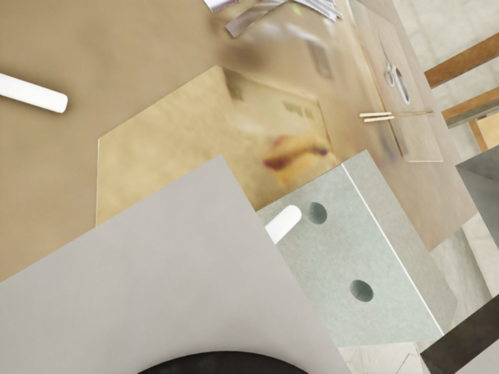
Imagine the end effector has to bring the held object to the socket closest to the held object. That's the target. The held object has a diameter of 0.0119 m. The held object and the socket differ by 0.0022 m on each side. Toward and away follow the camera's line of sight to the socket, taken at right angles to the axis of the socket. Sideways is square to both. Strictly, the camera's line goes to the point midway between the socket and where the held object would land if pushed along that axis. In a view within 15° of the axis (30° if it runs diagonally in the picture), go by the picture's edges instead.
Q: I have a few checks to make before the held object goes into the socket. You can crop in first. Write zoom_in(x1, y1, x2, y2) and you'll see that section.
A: zoom_in(250, 160, 350, 260)
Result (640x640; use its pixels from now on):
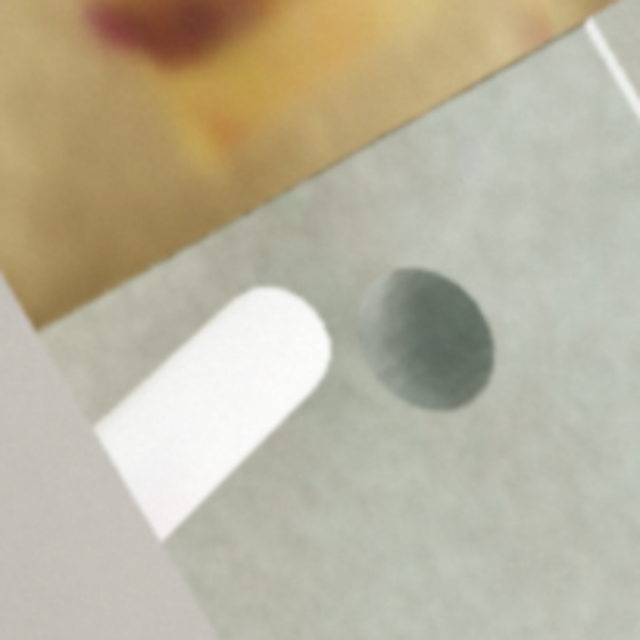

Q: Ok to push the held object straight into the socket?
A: No. Swing the held object's back end 7 degrees up in the image and 4 degrees toward the camera, pivoting on its leading end. Shift the held object 8.9 mm down in the image. Then slide it straight in.

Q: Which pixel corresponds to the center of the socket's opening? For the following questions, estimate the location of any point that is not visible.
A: [424, 340]

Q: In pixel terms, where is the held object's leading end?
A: [286, 331]

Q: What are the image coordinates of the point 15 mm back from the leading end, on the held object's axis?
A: [209, 405]

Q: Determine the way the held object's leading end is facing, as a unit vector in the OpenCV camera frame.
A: [0.59, -0.42, 0.69]

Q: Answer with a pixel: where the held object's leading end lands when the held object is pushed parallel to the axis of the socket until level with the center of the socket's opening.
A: [367, 277]
